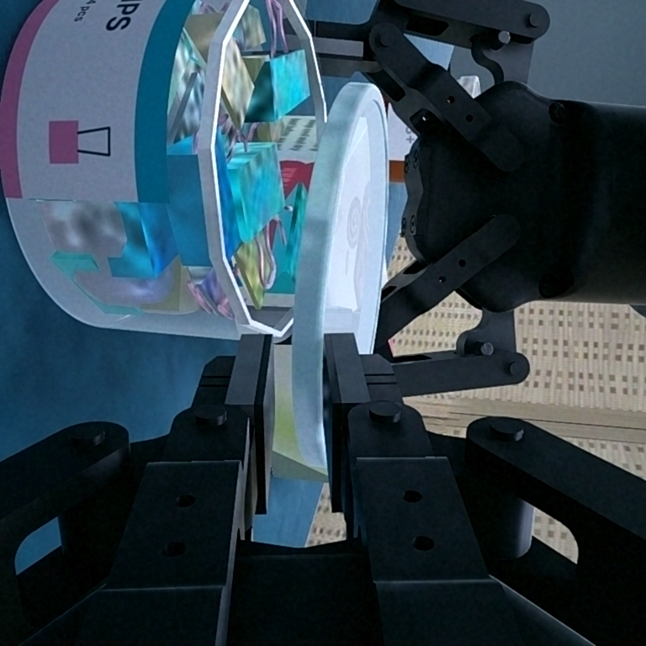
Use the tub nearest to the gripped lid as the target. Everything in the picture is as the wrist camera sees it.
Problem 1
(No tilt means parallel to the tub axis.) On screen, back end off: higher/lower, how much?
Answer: Lower, 4°
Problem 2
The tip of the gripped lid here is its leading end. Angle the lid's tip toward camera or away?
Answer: away
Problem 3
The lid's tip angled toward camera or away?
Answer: toward
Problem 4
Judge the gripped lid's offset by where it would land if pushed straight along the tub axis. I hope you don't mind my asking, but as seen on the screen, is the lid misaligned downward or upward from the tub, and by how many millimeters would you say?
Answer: Downward, 30.0 mm
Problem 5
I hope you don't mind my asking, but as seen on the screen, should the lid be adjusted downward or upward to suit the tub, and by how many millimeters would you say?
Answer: Upward, 30.0 mm
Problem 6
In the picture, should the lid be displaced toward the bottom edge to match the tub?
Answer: No
